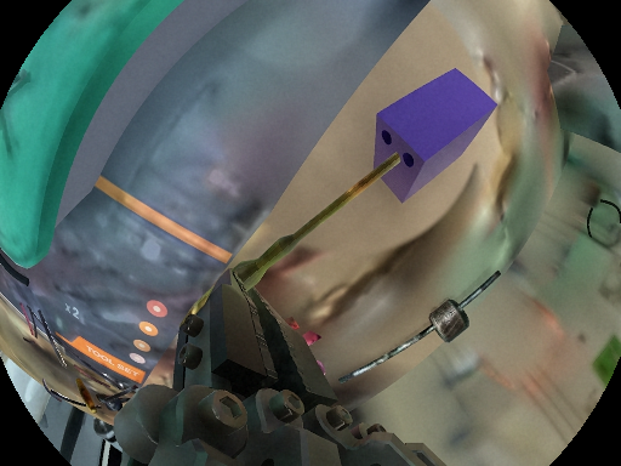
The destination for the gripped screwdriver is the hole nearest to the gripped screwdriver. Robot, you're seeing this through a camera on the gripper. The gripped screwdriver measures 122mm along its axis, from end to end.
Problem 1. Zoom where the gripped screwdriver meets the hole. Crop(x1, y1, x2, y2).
crop(330, 80, 460, 210)
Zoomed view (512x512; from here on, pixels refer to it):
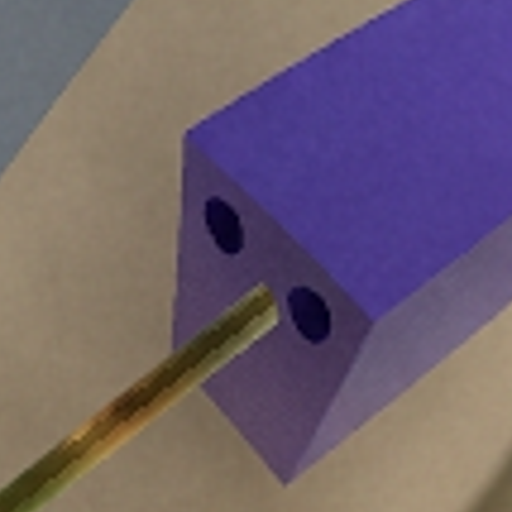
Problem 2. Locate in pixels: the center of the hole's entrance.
[308, 314]
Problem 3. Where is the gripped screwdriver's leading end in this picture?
[269, 302]
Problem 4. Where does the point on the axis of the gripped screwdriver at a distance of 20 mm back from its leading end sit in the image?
[96, 436]
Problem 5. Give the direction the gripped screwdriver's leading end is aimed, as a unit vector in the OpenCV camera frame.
[0.77, -0.60, -0.20]
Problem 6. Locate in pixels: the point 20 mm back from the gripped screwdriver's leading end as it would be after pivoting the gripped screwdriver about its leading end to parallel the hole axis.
[95, 430]
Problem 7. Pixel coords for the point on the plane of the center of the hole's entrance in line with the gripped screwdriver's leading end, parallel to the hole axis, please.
[296, 283]
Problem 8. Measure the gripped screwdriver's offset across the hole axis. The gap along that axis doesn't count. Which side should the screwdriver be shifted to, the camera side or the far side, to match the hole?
The far side, 1.8 mm.
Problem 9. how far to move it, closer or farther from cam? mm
farther, 1.8 mm
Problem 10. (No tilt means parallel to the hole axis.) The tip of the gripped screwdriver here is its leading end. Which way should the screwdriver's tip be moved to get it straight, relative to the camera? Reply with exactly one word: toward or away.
away
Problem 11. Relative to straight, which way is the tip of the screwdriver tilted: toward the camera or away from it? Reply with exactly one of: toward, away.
toward
